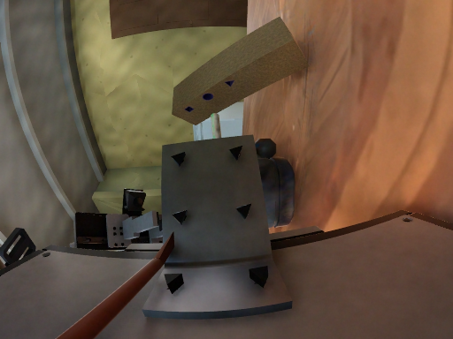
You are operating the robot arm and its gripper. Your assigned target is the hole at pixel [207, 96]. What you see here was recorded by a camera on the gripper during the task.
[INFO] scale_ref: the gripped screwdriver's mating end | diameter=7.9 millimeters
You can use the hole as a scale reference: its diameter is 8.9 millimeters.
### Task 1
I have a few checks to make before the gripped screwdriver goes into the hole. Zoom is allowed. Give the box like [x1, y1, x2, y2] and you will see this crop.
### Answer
[180, 80, 280, 180]
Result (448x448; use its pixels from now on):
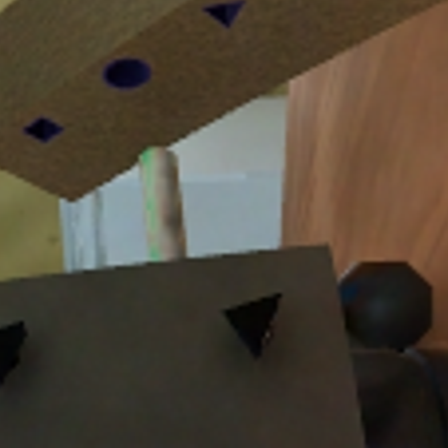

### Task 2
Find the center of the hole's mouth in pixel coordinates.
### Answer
(126,74)

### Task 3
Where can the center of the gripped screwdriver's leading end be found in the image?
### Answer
(157,157)

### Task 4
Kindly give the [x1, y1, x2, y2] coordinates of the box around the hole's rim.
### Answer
[105, 60, 148, 87]

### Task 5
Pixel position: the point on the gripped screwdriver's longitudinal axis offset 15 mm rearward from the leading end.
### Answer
(163,217)

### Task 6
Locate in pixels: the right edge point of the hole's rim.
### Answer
(148,72)

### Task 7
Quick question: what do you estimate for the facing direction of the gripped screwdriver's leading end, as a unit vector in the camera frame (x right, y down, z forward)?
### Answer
[-0.10, -0.92, 0.37]

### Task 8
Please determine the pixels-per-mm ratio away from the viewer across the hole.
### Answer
3.1

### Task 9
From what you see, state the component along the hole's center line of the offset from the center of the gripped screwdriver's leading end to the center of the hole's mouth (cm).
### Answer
1.56

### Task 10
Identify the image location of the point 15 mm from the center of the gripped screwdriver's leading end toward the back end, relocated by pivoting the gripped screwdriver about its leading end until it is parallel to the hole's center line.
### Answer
(162,218)

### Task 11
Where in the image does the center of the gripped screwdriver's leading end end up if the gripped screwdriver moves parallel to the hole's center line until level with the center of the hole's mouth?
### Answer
(153,100)

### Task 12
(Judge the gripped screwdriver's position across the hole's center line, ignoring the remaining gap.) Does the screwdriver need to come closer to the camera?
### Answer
Yes.

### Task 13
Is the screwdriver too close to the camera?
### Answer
No.

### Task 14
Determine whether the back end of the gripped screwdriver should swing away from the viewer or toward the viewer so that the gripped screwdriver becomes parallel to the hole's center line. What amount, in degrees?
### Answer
2 degrees away

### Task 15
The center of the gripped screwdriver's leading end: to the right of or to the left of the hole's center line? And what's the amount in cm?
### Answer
0.53 cm right

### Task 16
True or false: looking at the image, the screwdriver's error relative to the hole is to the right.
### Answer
True
